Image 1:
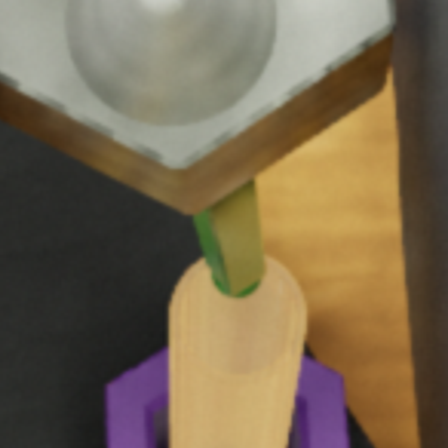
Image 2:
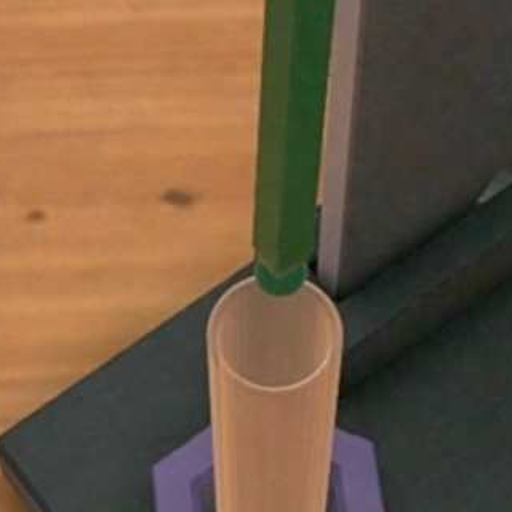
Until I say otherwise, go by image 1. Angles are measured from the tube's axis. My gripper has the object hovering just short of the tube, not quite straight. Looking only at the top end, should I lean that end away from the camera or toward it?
Away from the camera.
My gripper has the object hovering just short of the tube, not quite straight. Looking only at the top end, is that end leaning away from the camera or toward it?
Toward the camera.
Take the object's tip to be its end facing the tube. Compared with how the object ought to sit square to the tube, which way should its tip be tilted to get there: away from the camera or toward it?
Toward it
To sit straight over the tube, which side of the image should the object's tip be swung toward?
Left
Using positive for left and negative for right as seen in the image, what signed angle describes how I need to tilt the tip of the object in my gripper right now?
2°
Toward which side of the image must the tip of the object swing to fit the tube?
Left
